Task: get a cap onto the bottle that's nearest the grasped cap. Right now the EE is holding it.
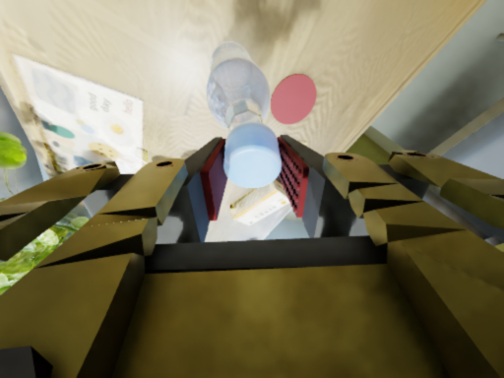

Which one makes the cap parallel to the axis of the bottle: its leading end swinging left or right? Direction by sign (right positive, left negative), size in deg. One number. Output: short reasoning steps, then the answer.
Leading end at [251, 145]
20 mm back along its center line: [252, 167]
If it were straight, that would be at [256, 165]
The difference has a component of 4.4 px left
At about 1.86 px/mm, that's 4.4 / 1.86 = 2.4 mm
Its rear end leans asin(2.4 / 20) = 7° that way, so its leading end points right
Answer: -7
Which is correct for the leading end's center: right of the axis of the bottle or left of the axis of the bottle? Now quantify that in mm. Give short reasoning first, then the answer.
Leading end at [251, 145], bottle at [246, 128]
Gap along the axis ≈ 22.6 mm
Pushed straight on, it lands at [247, 128]
Its miss has a component of 0.4 px right
Scale that way ≈ 1.41 px/mm
Offset = 0.4 / 1.41 = 0.3 mm
Answer: right, 0.3 mm
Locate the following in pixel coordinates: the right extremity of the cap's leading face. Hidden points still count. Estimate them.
[277, 140]
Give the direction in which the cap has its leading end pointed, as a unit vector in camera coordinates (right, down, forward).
[-0.04, -0.77, 0.63]
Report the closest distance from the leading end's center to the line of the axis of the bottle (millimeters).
0.4 mm
